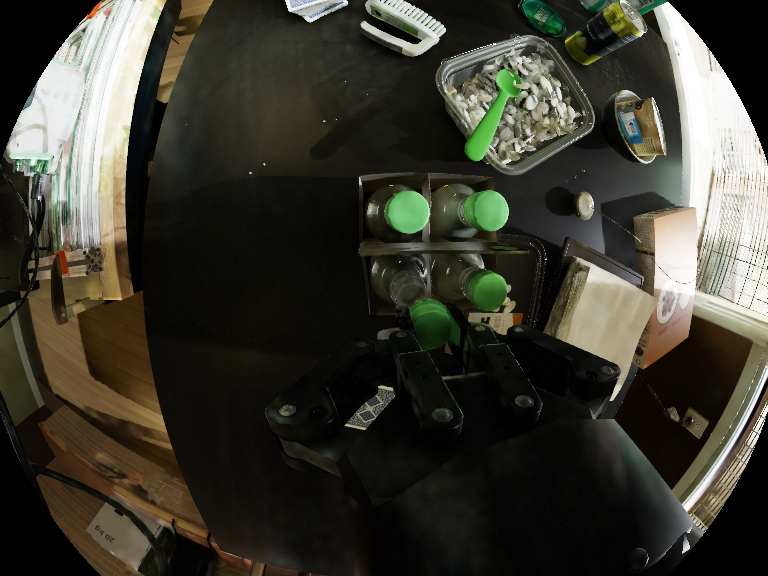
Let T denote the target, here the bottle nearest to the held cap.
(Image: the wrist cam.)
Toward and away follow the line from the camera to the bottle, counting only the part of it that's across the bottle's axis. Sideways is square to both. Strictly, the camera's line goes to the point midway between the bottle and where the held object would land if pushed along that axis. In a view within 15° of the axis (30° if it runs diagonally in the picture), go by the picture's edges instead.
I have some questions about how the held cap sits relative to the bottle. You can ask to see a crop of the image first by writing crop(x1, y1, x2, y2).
crop(350, 250, 460, 360)
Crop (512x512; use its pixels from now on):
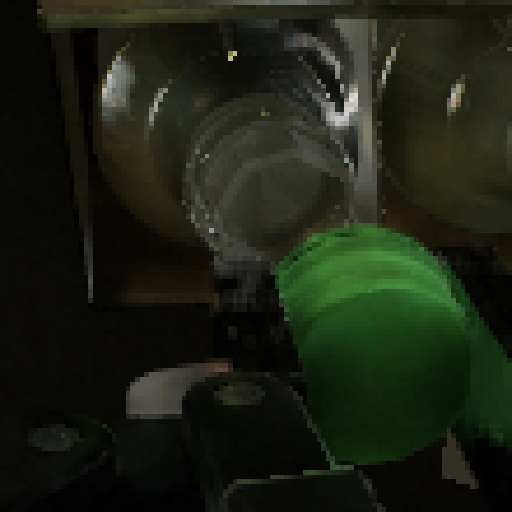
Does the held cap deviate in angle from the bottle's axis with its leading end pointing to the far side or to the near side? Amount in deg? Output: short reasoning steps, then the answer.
If it were straight, the held cap would be seen about 23° from end-on
It's seen about 31° from end-on
Its rear end leans 31 - 23 = 8° to the far side, so its leading end points to the near side
Answer: near side, 8°
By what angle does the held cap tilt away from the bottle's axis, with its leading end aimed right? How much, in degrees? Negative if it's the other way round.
5
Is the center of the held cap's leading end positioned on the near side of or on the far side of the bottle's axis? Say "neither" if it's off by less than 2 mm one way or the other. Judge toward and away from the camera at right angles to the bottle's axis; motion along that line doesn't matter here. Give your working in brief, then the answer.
Leading end at (353, 310), bottle at (290, 221)
Gap along the axis ≈ 5.6 mm
Pushed straight on, it lands at (345, 296)
Its miss has a component of 92.1 px to the far side
Scale that way ≈ 7.06 px/mm
Offset = 92.1 / 7.06 = 13.0 mm
Answer: far side
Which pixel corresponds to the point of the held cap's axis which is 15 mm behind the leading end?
(376, 370)
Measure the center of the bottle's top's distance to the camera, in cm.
17.0 cm
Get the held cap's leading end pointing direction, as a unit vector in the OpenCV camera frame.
[-0.05, -0.39, 0.92]
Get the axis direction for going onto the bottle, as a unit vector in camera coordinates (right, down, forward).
[-0.06, -0.24, 0.97]
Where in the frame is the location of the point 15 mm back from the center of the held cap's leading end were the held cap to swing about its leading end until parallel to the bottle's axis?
(378, 353)
